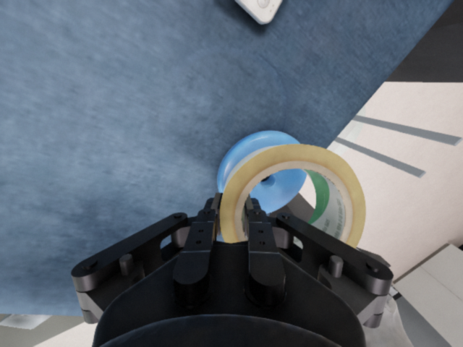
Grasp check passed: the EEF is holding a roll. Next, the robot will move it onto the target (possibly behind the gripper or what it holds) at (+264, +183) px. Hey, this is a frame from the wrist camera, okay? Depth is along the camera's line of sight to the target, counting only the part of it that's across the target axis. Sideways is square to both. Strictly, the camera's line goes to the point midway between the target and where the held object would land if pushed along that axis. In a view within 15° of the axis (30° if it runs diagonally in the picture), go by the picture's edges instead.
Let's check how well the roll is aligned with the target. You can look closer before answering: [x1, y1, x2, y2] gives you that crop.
[200, 130, 380, 310]
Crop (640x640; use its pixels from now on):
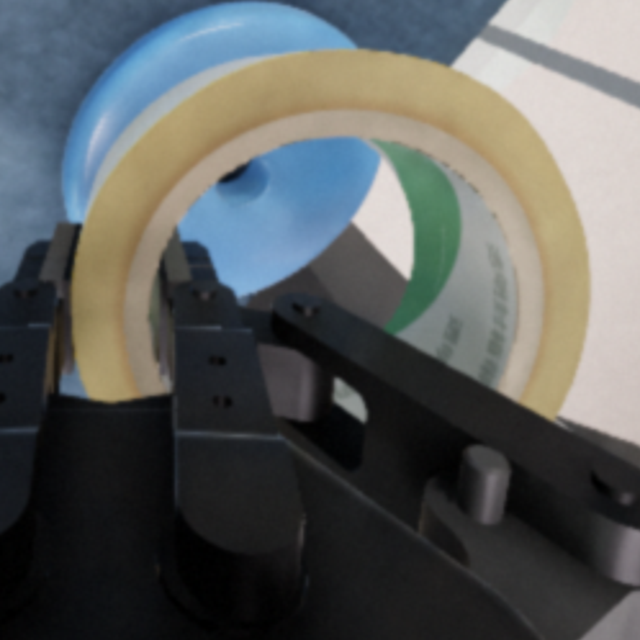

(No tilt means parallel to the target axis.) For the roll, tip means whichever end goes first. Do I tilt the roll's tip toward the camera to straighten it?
Yes.

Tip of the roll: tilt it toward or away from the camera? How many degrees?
Toward, 23.7°

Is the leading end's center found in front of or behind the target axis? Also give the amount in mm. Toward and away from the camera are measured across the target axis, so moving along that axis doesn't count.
5 mm behind

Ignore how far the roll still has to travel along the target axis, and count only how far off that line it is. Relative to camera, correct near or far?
Near
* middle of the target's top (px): [231, 189]
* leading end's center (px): [274, 246]
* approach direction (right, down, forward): [-0.20, -0.48, 0.86]
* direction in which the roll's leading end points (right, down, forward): [0.02, -0.15, 0.99]
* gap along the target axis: 25 mm
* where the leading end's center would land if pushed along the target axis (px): [240, 198]
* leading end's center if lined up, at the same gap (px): [264, 236]
